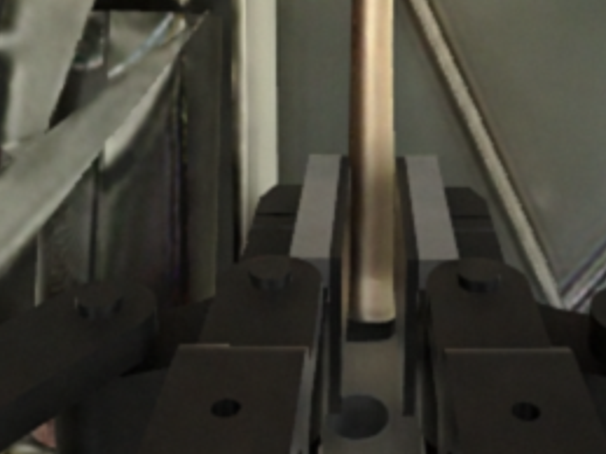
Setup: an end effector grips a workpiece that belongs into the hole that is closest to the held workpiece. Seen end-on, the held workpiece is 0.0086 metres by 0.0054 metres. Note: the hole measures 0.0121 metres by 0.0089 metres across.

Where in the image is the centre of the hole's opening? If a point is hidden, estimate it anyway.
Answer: [359, 324]
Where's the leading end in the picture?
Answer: [370, 314]
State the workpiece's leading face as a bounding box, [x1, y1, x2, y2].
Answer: [345, 305, 396, 324]
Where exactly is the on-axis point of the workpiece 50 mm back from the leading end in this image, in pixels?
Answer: [375, 27]
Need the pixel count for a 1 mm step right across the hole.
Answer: 6.1
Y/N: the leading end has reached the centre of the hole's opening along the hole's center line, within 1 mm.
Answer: Yes
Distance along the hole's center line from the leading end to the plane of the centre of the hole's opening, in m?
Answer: 0.0004 m
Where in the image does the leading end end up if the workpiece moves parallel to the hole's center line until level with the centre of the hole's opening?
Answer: [370, 316]
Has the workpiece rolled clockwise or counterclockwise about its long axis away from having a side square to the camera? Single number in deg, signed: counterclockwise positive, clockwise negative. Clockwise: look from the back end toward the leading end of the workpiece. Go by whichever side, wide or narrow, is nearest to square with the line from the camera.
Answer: +1
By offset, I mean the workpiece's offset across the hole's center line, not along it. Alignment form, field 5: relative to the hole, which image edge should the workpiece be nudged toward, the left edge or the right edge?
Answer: Left edge
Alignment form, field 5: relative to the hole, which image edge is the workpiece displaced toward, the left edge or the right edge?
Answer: Right edge
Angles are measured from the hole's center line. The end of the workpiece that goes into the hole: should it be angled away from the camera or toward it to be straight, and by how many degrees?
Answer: Away from the camera, 2°
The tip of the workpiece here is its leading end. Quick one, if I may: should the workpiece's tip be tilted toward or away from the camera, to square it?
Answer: Away
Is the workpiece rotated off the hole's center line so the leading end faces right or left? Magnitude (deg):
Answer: Left, 1 deg
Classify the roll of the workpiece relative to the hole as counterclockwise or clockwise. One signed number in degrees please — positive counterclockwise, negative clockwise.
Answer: +1
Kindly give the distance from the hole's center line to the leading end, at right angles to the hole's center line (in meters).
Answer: 0.0027 m
